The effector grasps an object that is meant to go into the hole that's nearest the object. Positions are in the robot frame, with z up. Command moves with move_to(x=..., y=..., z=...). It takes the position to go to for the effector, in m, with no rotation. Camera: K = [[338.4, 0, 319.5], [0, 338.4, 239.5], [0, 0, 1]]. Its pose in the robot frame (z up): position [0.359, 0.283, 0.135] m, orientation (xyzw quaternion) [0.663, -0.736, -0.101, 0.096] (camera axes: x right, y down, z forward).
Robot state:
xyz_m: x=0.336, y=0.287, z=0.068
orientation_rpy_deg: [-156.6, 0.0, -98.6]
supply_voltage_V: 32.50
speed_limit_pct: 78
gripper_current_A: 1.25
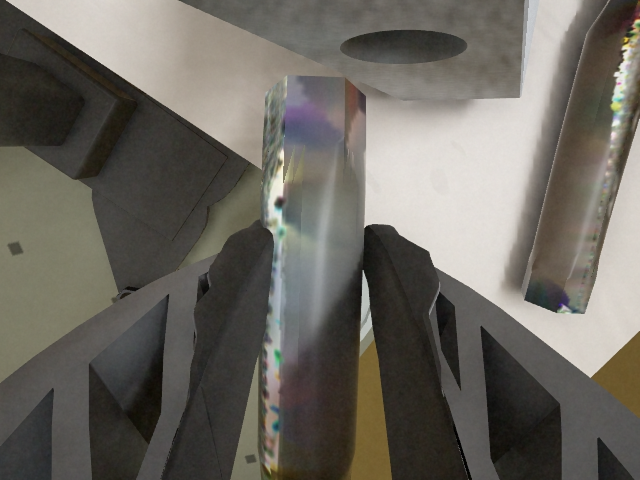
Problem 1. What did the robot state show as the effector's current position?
x=0.336, y=0.287, z=0.068

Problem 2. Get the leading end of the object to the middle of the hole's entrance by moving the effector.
move_to(x=0.342, y=0.271, z=0.068)
